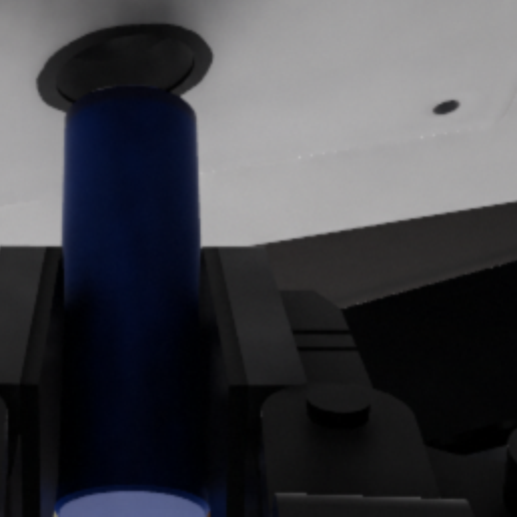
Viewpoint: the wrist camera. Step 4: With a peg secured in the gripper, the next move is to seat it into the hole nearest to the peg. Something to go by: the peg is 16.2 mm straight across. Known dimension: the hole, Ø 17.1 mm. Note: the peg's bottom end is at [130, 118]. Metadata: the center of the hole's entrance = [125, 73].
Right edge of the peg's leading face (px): [196, 114]
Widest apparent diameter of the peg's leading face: 132 px
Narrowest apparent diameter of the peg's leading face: 71 px
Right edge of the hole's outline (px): [195, 58]
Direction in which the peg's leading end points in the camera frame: [0.01, -0.84, 0.54]
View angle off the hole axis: 60°
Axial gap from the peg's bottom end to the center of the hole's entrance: 4.1 mm
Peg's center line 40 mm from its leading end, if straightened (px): [197, 435]
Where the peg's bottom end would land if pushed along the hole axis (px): [124, 90]
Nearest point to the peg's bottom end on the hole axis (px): [131, 102]

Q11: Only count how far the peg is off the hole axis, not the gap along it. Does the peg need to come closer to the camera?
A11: Yes.

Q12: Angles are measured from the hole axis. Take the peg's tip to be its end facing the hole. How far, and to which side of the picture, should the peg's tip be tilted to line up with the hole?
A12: 10° to the left

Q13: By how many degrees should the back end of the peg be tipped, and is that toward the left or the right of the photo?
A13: 10°, toward the right.

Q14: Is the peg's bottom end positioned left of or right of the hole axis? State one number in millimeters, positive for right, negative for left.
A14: -0.5

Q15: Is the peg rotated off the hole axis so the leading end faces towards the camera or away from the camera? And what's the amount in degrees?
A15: Away, 5°
